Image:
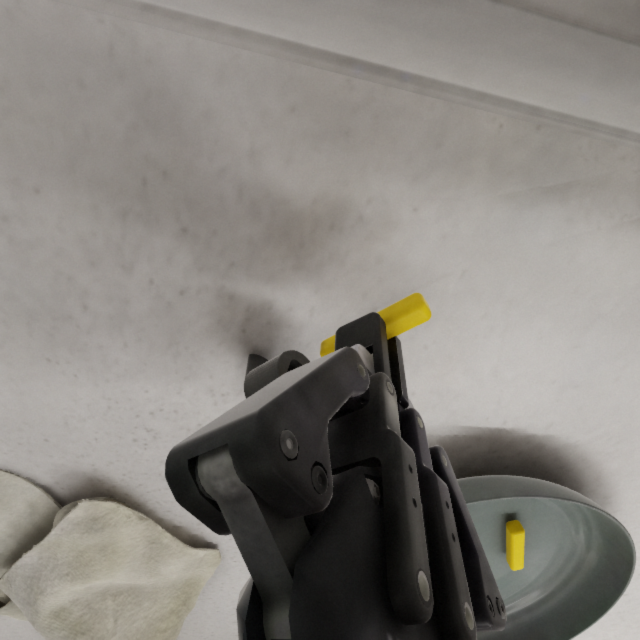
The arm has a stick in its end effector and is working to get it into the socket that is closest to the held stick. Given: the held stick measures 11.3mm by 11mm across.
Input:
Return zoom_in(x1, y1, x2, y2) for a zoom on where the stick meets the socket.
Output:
zoom_in(250, 290, 420, 460)
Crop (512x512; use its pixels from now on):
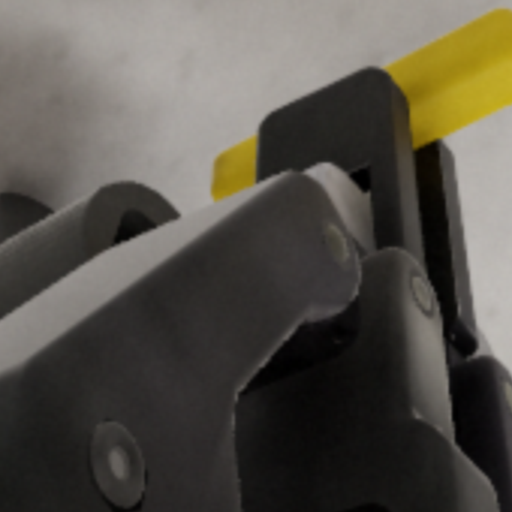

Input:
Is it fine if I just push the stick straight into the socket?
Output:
No. Tilt the stick's tail end 14° towards the camera, pivoting on its leading end. Shift the stick 2.6 mm down in the image and 2.5 mm towards the camera. Then push it straight in.

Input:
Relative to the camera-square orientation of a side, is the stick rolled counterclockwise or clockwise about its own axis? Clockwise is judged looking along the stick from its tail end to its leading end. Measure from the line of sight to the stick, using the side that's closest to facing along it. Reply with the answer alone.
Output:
Counterclockwise
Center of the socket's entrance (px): [145, 254]
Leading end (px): [224, 197]
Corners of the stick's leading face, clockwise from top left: [206, 155], [242, 196], [241, 240], [203, 199]
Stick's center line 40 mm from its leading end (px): [451, 82]
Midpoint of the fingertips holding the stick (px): [352, 134]
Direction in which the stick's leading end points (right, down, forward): [-0.82, 0.45, 0.36]

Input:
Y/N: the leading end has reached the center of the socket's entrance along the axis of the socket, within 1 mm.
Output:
No
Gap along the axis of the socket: 17.6 mm
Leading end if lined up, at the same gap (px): [222, 217]
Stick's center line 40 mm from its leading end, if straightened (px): [432, 92]
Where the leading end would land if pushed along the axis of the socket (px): [148, 236]
